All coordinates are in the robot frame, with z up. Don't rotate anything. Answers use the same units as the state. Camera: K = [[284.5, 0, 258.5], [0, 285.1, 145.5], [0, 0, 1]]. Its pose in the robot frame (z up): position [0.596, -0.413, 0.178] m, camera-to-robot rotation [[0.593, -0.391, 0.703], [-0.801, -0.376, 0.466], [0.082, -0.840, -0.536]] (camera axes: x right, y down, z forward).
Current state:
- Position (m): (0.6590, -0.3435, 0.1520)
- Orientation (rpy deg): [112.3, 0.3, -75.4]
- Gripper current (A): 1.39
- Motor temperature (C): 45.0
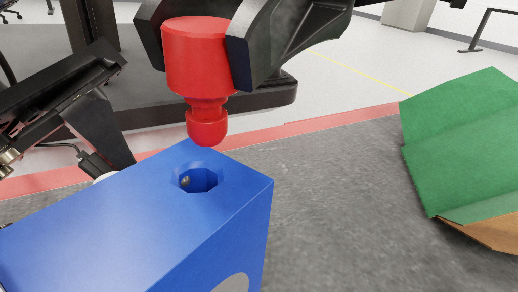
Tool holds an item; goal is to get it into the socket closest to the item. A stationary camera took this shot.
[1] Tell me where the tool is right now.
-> (0.6590, -0.3435, 0.1520)

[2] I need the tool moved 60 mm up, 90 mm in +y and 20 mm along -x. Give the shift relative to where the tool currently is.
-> (-0.0200, 0.0900, 0.0600)
